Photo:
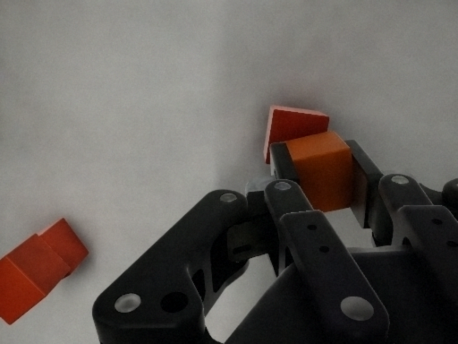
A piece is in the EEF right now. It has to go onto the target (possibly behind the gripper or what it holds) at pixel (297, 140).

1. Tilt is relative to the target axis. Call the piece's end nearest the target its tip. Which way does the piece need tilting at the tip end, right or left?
Right
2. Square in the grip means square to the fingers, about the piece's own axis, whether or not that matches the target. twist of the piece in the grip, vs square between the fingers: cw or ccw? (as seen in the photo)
ccw
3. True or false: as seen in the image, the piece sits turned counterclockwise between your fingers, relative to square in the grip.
True
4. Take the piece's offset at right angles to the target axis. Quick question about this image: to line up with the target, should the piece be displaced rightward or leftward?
It should be displaced leftward.
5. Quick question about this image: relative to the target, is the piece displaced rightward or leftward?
It's displaced rightward.
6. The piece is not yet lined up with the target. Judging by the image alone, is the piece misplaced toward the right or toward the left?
Toward the right
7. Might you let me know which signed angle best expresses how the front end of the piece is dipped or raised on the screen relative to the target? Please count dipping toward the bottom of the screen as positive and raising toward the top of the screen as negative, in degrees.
-7.2°
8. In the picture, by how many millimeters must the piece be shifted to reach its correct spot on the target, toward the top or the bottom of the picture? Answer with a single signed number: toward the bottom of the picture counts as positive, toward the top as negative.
-9.2 mm
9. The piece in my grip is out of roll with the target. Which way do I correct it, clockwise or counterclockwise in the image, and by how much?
Clockwise, by 20.5°.
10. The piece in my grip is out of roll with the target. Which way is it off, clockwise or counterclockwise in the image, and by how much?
Counterclockwise, by 20.5°.
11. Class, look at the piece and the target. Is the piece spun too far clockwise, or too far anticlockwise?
anticlockwise
